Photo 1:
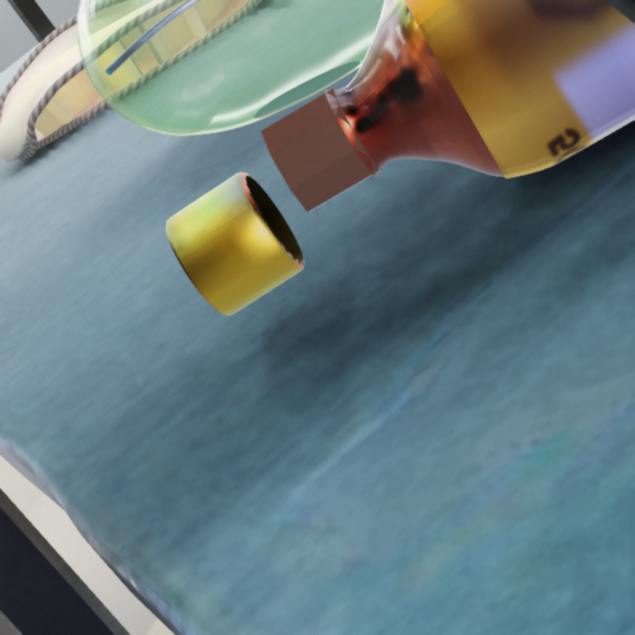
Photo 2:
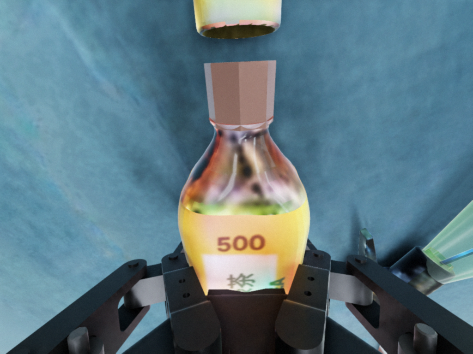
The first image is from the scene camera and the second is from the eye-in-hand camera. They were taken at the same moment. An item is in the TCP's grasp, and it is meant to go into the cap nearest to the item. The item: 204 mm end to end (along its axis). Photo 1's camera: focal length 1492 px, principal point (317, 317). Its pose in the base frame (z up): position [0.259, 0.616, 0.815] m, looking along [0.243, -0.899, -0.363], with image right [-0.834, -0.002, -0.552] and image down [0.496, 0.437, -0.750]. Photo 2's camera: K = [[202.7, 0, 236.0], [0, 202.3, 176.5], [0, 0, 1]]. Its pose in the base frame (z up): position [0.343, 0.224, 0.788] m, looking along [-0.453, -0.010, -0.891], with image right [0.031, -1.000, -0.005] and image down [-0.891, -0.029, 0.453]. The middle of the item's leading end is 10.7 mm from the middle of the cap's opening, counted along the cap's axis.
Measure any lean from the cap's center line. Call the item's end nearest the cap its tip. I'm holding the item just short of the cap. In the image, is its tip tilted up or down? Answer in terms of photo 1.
Up
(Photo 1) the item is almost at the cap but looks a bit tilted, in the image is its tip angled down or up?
its tip is angled up.
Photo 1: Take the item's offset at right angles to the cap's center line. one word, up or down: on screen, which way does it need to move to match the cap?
down
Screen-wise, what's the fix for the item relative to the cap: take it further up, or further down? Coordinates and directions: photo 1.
Take it further down on the screen.
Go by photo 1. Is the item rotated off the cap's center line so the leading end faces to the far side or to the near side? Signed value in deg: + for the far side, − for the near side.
0
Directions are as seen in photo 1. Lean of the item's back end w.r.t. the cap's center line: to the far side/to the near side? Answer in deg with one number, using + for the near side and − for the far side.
0
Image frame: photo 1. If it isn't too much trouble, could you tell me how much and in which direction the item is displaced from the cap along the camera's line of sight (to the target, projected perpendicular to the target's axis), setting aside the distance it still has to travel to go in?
2.8 mm toward the camera
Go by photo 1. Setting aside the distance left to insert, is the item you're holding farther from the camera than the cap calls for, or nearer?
Nearer
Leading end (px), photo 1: (286, 171)
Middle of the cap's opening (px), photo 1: (274, 218)
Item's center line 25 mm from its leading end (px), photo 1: (363, 126)
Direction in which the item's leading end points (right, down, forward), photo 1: [-0.86, 0.49, 0.16]
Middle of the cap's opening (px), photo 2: (238, 32)
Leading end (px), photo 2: (239, 61)
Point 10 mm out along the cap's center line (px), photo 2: (239, 61)
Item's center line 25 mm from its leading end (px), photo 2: (241, 126)
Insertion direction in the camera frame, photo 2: [-0.05, -0.89, -0.45]
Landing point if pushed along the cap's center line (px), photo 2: (238, 27)
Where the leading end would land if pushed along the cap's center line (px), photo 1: (255, 192)
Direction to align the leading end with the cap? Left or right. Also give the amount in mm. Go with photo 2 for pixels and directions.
0.1 mm left
